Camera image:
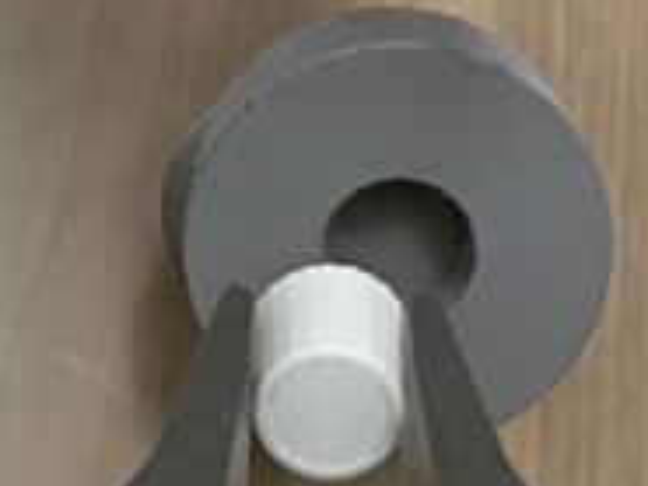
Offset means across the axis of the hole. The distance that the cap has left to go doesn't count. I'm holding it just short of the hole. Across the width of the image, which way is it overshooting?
To the left.

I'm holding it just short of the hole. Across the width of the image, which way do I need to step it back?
To the right.

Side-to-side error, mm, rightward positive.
-9 mm

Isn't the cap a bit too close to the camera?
Yes

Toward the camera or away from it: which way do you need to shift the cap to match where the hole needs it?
Away

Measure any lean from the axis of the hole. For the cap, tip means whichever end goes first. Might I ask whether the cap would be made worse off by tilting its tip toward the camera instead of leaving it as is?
Yes
